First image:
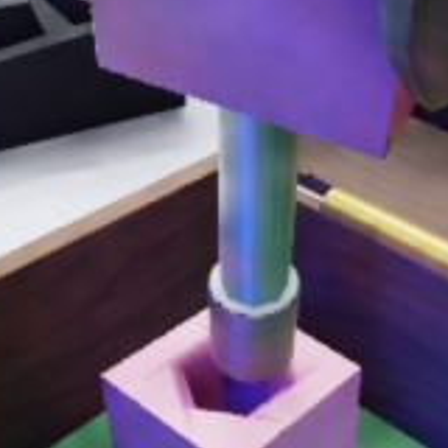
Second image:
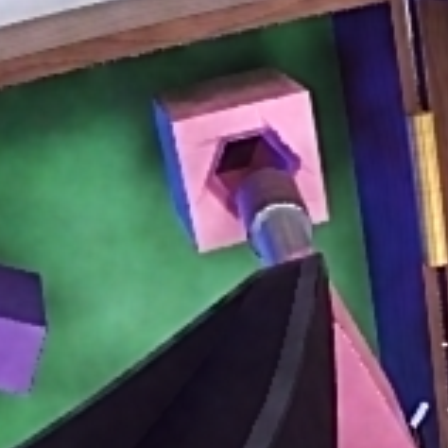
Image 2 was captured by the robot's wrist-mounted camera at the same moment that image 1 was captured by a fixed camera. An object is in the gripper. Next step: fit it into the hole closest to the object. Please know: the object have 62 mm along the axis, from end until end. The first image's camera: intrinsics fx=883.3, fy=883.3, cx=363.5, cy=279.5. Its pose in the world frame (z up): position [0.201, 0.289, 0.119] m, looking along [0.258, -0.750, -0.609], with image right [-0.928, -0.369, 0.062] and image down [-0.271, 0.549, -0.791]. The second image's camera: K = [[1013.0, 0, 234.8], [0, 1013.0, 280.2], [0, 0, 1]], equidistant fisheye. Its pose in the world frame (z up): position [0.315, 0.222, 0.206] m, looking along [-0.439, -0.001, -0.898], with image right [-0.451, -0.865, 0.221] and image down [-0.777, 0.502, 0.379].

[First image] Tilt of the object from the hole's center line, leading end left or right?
left
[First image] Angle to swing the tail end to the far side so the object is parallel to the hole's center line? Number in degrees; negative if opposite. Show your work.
If it were straight, the object would be seen about 48° from end-on
It's seen about 37° from end-on
Its tail end leans 48 - 37 = 11° to the near side, so its leading end points to the far side
=> +11
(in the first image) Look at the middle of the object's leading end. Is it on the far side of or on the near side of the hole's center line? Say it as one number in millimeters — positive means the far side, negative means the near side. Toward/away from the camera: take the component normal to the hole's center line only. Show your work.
The first image: leading end at (252, 349), hole at (233, 371)
The second image: leading end at (267, 195), hole at (252, 173)
Let g be the gap along the axis, d the offset away from the first image's camera, and s the offset to the right in the first image
s ≈ 2.7 mm
In the first image it looks 2.8 mm out along the axis: 0.73 g + 0.69 d - 0.01 s = 2.8
In the second image it looks -0.6 mm across the axis (right is positive): 0.95 d + 0.31 s = -0.6
Solving: g = 5.3 mm, d = -1.5 mm
=> -1.5
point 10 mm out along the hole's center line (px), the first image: (230, 316)
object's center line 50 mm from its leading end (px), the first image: (263, 30)
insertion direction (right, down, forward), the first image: [-0.06, 0.79, 0.61]
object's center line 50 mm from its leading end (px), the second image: (326, 363)
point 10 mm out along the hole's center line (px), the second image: (266, 189)
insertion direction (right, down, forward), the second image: [-0.22, -0.38, 0.90]
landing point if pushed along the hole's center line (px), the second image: (260, 186)
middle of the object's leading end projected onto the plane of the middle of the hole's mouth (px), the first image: (252, 377)
